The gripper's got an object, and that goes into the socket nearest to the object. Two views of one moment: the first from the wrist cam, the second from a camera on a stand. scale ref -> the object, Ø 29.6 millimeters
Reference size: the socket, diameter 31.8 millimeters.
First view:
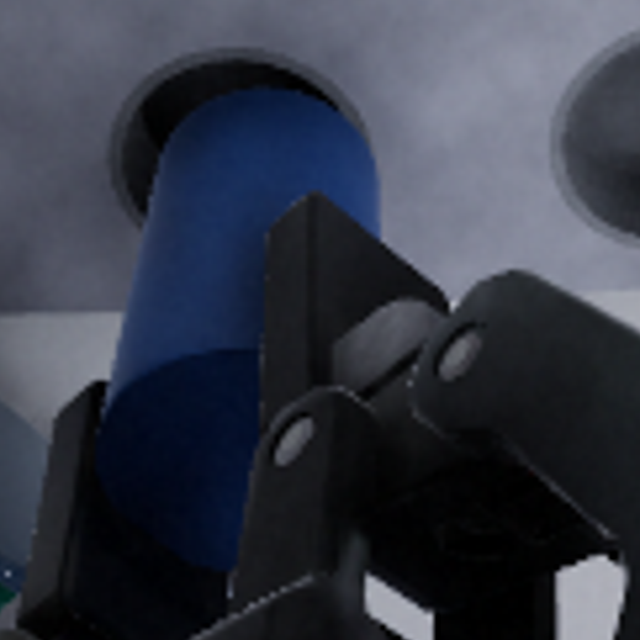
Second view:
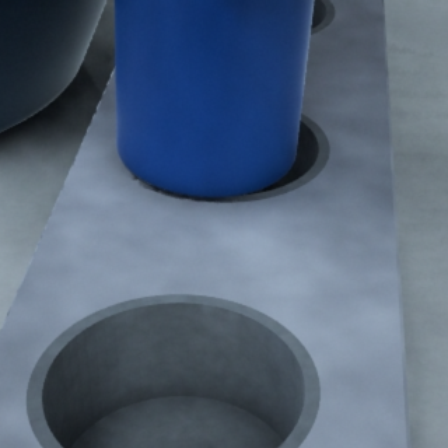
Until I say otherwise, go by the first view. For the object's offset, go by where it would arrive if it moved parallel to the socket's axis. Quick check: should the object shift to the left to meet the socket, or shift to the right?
It should shift to the left.
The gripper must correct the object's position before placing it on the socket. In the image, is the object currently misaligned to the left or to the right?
To the right
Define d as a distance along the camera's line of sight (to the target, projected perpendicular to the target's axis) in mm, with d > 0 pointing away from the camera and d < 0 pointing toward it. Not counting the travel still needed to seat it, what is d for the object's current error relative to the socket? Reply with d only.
2
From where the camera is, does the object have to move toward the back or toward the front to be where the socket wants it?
front
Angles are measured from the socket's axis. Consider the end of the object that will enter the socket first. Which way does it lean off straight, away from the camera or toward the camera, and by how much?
Away from the camera, 3°
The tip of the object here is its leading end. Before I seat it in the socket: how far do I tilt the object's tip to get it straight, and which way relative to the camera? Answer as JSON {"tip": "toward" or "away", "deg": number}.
{"tip": "toward", "deg": 3}
